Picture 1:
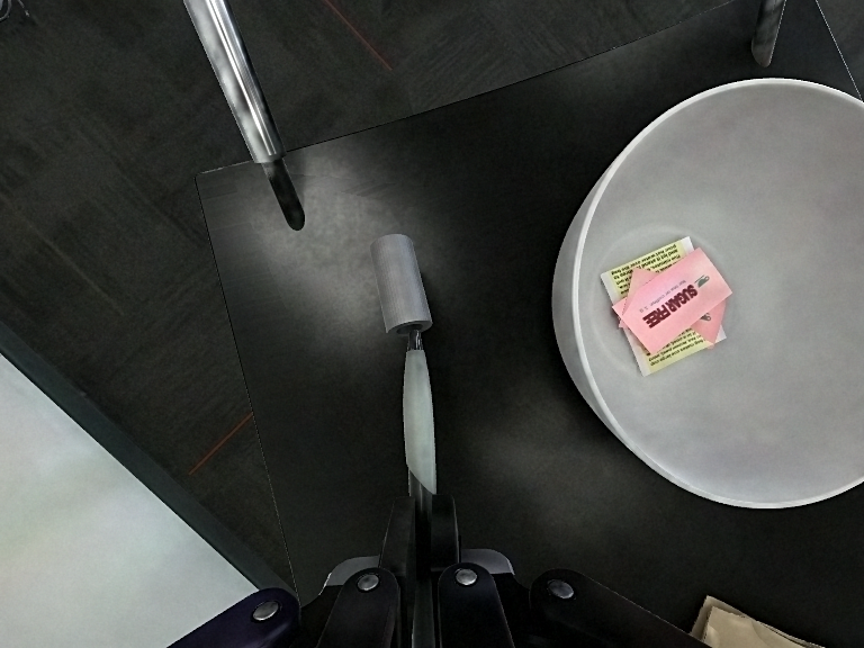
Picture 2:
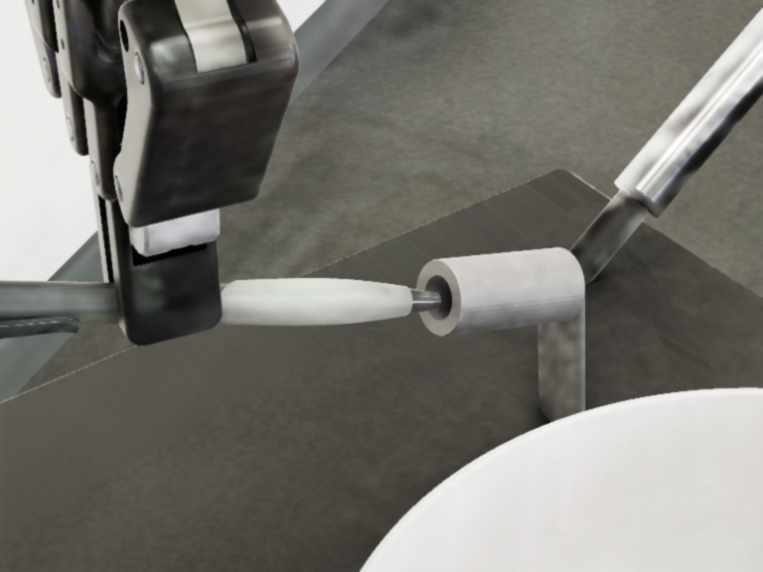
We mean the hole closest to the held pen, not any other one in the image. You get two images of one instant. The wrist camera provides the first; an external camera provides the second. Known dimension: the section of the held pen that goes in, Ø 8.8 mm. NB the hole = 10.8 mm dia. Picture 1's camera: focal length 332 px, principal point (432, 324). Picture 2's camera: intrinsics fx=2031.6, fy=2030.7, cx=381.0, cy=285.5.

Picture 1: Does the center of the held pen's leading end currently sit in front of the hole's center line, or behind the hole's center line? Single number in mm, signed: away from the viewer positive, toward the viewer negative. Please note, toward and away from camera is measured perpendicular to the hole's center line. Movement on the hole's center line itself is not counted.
-0.2
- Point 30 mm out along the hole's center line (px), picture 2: (332, 309)
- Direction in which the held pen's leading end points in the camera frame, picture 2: [0.90, 0.00, 0.43]
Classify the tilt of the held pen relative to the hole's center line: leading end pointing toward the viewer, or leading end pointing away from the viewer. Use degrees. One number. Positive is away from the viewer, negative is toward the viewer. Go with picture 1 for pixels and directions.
0
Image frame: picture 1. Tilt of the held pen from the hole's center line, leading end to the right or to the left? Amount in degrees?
Right, 10°
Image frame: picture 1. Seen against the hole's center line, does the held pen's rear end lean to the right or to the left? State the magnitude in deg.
Left, 10°
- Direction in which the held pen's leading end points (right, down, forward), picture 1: [-0.06, -0.95, 0.30]
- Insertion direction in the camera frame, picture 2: [0.82, -0.09, 0.57]
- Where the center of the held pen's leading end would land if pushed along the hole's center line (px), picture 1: (413, 328)
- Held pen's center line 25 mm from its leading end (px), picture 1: (417, 395)
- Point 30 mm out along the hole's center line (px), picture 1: (427, 405)
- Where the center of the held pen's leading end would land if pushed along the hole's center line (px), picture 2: (442, 300)
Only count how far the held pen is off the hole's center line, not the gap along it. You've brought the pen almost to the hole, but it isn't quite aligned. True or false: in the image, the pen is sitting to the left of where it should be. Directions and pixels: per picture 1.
False
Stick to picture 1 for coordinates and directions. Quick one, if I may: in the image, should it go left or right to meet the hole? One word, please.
left
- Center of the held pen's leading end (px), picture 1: (414, 331)
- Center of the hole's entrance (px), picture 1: (409, 329)
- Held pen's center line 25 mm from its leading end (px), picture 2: (341, 301)
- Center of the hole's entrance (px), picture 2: (438, 297)
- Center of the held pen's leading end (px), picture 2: (437, 300)
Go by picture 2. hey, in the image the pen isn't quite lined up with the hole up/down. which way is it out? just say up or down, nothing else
down
